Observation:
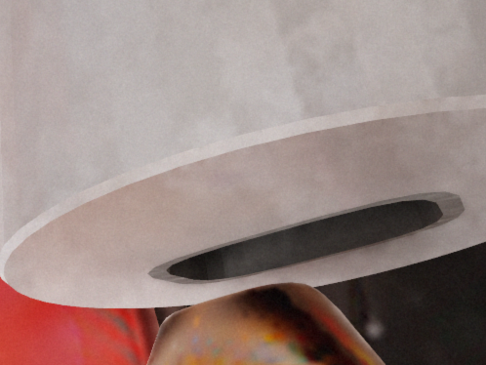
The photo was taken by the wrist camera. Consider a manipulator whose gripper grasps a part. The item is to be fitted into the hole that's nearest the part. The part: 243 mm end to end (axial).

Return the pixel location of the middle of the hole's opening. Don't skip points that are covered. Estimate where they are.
(299, 246)

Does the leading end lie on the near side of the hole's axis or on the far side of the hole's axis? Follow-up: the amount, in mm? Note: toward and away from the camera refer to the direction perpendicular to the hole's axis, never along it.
near side, 1.8 mm

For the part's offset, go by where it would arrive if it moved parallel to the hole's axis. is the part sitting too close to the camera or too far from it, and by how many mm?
too close to the camera, 1.8 mm

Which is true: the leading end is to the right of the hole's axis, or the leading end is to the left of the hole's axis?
left

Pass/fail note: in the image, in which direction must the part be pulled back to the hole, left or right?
Right

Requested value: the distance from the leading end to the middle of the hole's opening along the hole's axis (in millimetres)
5.6 mm

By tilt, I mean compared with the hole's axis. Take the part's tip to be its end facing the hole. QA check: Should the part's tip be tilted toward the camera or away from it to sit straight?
The tip should be tilted 13.9° toward the camera.

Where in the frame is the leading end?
(247, 309)

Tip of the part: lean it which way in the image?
Left

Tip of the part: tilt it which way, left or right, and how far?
2.2° to the left

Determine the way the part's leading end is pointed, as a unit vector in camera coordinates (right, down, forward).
[-0.05, -0.78, 0.62]

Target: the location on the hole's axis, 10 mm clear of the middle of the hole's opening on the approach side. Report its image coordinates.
(324, 345)

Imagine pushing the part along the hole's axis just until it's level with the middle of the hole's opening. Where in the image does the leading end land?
(236, 254)
